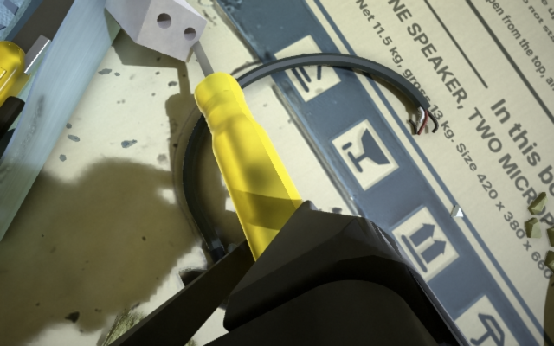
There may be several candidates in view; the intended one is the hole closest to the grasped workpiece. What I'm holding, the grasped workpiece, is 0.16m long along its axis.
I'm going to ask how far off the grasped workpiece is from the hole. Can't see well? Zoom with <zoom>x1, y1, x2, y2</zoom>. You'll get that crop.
<zoom>160, 0, 260, 100</zoom>
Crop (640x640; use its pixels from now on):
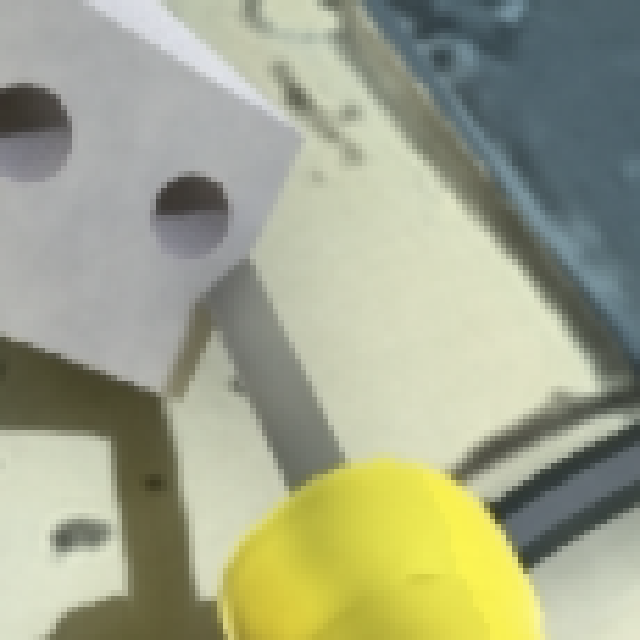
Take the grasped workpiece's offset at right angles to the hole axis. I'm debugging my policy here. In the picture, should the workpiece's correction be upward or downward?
Upward
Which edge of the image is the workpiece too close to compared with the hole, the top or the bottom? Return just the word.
bottom
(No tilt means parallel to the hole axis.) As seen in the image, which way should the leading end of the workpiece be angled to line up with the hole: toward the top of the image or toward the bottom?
bottom
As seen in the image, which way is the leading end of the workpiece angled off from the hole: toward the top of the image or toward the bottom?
top
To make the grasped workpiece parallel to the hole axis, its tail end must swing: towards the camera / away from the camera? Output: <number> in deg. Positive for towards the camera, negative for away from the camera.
-9
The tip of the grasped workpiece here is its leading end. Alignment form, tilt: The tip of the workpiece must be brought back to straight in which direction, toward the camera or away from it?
The tip must be brought back 9° toward the camera.
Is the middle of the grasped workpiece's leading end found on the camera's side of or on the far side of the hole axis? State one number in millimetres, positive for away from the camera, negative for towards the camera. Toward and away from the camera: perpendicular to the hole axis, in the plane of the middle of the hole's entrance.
+4.7
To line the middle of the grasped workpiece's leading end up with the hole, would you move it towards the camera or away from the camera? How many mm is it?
Towards, 4.7 mm
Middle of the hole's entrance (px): (191, 217)
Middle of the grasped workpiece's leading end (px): (226, 277)
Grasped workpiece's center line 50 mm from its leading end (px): (377, 605)
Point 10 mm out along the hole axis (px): (244, 269)
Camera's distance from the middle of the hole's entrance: 18.5 cm
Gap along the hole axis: 3.1 mm
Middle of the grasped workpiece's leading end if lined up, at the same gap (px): (207, 233)
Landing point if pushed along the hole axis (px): (210, 262)
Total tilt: 15 deg
